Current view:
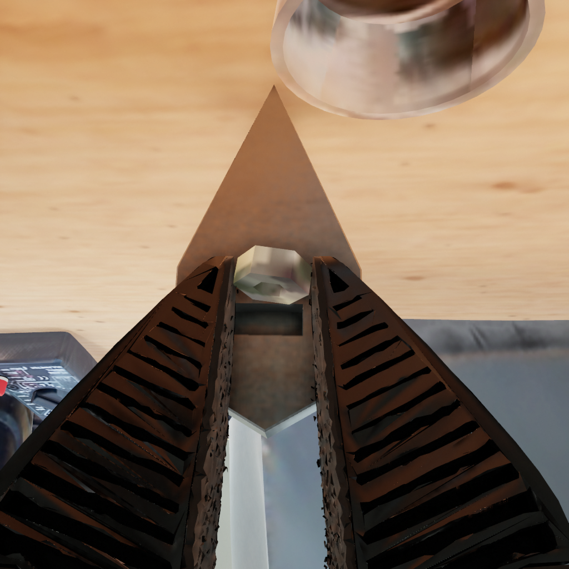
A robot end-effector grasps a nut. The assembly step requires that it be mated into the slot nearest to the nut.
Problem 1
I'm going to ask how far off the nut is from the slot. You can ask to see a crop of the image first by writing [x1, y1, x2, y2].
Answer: [190, 210, 330, 350]
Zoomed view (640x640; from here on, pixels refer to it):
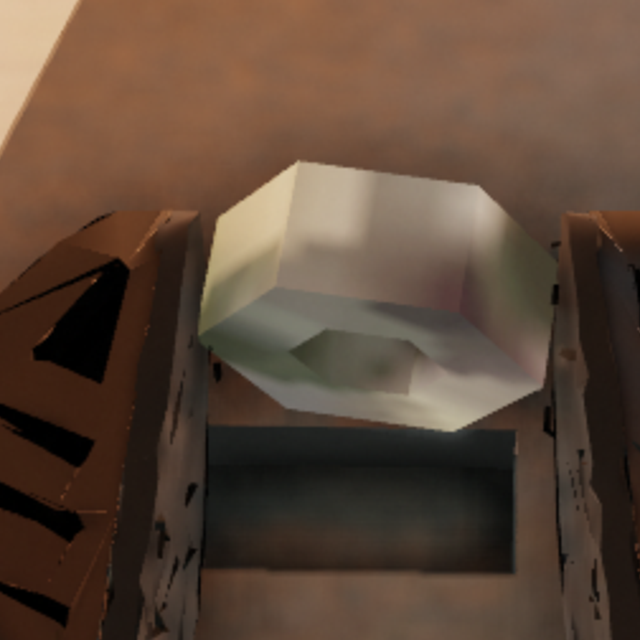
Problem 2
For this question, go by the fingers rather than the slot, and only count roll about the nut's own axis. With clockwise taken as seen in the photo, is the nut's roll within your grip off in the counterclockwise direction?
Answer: No
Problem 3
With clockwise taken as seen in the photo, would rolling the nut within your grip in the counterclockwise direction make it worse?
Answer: No
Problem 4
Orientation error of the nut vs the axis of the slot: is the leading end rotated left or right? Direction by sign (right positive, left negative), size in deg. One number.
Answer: -1
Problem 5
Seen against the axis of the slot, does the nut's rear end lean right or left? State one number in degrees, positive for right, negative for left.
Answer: +1
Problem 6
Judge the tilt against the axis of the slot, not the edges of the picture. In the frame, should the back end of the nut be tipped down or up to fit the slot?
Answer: down
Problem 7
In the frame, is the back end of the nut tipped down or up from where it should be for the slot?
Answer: up
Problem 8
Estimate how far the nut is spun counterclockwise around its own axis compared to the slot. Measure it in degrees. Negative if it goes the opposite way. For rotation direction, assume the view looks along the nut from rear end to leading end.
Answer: -7
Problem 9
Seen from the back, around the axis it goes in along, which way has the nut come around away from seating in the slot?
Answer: Clockwise
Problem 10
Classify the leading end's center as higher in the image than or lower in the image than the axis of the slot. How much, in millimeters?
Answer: lower, 0.2 mm
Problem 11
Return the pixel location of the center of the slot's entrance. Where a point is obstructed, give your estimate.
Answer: [355, 498]
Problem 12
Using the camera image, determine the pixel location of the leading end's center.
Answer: [379, 361]
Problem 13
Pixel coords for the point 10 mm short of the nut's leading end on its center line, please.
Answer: [377, 251]
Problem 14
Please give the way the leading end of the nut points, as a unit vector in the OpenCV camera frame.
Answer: [-0.01, 0.40, 0.92]
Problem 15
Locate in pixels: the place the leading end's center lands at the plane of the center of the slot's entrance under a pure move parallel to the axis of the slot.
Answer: [389, 502]
